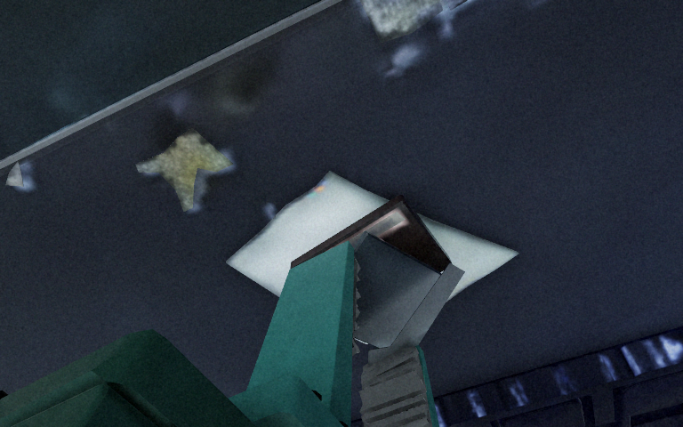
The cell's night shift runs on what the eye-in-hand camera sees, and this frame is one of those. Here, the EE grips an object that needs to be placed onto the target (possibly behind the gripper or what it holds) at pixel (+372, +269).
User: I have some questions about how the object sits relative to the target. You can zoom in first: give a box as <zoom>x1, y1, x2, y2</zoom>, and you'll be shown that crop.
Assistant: <zoom>240, 80, 510, 350</zoom>
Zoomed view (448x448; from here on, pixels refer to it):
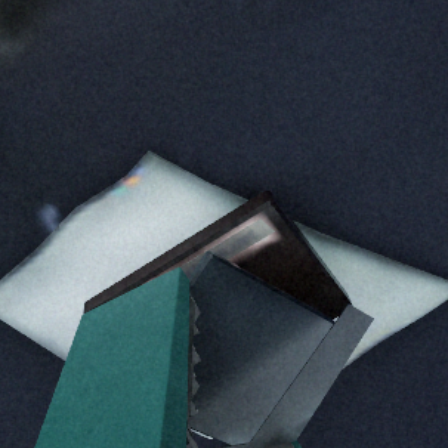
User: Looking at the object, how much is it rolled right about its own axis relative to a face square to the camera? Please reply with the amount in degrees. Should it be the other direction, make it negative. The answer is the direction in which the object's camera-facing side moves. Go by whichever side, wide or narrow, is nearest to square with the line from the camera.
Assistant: -30
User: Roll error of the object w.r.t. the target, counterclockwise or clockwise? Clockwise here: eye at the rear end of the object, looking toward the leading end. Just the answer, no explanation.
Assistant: Counterclockwise
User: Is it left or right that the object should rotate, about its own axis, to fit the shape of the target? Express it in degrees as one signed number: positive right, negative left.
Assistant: 19
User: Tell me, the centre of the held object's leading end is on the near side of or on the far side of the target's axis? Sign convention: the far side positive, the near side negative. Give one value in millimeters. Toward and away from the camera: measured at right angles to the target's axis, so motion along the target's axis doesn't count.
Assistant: -0.6
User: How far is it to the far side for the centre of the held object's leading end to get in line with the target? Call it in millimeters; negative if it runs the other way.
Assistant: 0.6
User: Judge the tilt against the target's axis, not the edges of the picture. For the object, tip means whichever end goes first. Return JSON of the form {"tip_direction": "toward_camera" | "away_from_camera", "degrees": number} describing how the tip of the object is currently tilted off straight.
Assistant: {"tip_direction": "away_from_camera", "degrees": 13}
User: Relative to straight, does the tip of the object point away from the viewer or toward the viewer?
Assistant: away
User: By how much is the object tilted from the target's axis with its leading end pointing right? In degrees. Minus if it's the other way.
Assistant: -11
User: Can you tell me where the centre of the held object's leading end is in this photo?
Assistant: [225, 352]
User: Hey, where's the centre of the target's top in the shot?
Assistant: [219, 315]
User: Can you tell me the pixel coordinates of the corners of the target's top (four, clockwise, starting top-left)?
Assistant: [79, 319], [272, 201], [356, 310], [176, 406]
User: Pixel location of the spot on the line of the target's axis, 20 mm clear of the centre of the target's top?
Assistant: [230, 376]
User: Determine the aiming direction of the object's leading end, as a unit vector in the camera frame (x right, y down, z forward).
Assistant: [-0.20, -0.32, 0.93]
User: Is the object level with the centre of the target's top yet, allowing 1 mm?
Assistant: No
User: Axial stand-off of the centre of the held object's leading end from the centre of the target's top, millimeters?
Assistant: 13.3 mm
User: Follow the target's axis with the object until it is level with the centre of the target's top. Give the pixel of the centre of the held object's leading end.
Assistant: [218, 313]
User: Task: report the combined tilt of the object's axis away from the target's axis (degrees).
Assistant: 17
